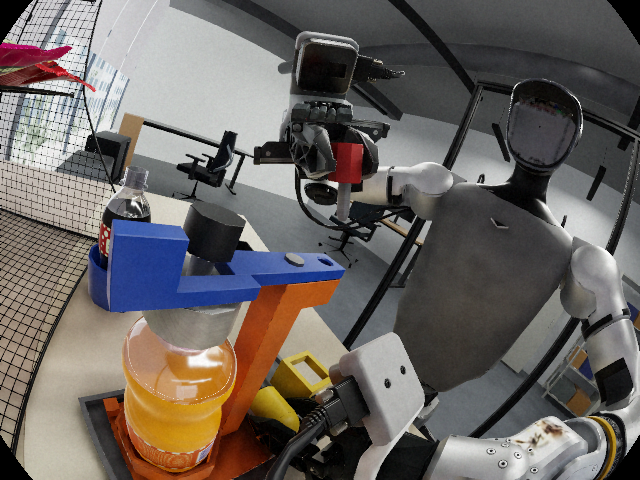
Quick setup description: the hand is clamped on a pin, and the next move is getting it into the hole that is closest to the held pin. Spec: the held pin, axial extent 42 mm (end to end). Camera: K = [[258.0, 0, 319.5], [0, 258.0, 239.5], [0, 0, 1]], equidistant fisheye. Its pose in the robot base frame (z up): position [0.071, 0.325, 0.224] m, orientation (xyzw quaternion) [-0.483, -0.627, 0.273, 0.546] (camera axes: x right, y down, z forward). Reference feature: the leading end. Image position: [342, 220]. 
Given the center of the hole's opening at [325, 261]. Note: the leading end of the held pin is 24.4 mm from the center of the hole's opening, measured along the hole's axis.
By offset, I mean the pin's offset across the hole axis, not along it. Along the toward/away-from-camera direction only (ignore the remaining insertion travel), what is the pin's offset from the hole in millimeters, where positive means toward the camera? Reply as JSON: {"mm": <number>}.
{"mm": -3}

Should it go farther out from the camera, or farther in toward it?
Farther in toward the camera, 3 mm.

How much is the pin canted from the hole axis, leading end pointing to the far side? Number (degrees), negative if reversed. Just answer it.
5

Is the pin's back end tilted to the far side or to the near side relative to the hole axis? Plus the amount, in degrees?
near side, 5°

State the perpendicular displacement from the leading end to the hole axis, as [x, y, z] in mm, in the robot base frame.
[3.6, 0.7, 0.0]

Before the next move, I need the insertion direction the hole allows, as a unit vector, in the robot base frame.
[0.00, 0.00, -1.00]

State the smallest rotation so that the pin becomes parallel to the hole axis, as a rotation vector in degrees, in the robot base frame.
[-22, 0, 0]

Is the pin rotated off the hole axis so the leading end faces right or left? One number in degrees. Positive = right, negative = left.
22

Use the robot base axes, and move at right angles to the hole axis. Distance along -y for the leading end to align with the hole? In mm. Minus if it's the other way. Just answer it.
-1

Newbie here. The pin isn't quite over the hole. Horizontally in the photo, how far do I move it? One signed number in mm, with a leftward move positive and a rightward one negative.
-2 mm

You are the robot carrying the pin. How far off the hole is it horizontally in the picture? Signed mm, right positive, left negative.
-2 mm
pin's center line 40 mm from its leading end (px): [346, 147]
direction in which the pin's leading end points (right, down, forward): [-0.05, 0.95, 0.30]
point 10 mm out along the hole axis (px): [332, 245]
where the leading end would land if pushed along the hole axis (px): [323, 258]
